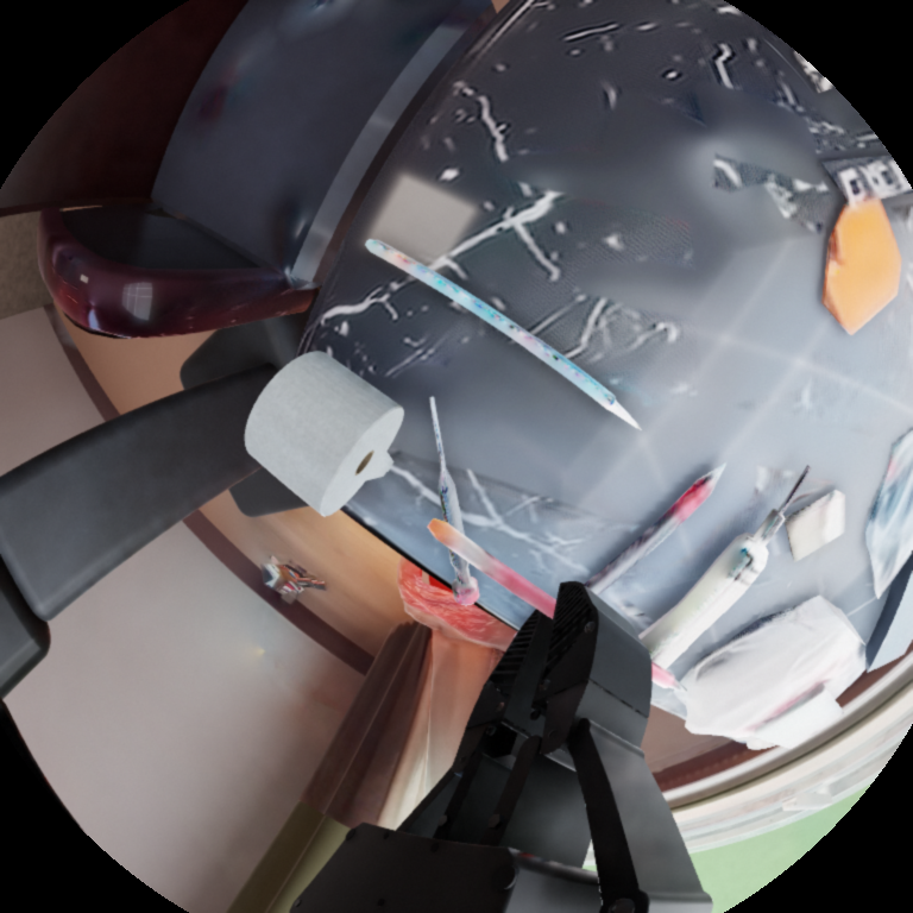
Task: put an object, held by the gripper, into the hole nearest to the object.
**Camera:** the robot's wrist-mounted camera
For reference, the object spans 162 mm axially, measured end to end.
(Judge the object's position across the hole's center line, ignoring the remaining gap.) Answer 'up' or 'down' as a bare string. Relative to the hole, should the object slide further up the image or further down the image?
up
